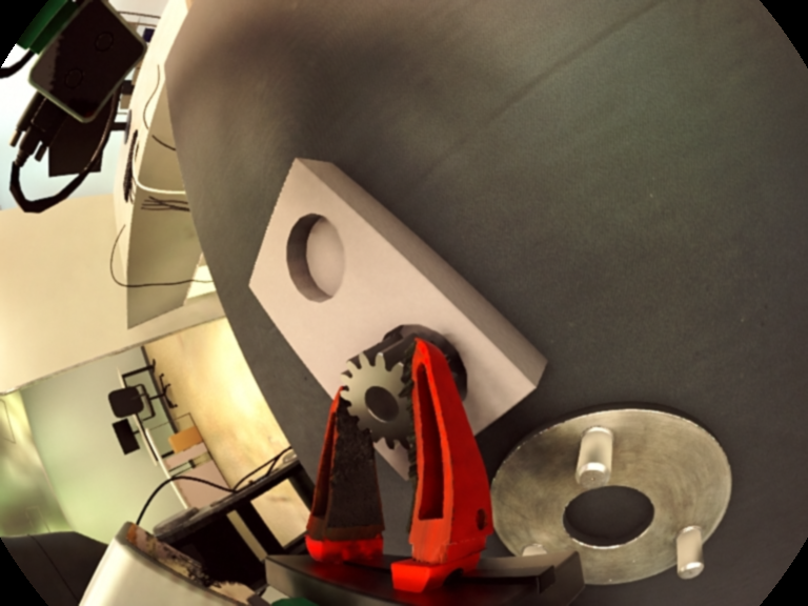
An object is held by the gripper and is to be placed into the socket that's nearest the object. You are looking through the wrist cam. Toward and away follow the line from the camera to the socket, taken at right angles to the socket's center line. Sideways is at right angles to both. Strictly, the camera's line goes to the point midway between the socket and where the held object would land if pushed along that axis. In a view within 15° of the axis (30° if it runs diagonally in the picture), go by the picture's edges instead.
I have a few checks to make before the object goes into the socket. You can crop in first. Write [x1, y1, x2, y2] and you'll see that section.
[340, 280, 530, 470]
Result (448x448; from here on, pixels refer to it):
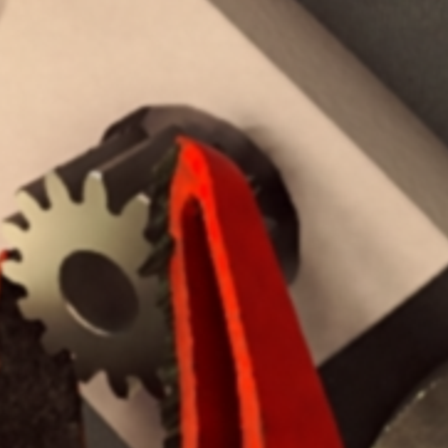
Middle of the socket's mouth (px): [184, 224]
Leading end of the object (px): [175, 231]
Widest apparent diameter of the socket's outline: 247 px
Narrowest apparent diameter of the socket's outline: 193 px
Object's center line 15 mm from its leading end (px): [131, 266]
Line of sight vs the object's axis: 39.6°
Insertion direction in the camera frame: [0.54, -0.20, 0.81]
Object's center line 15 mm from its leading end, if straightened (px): [129, 265]
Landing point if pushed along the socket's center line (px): [178, 229]
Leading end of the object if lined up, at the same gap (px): [182, 225]
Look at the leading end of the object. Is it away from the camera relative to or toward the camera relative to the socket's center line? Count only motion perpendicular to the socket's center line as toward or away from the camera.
Away
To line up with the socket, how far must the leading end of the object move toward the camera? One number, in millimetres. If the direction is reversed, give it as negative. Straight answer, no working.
2
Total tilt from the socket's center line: 1.7°
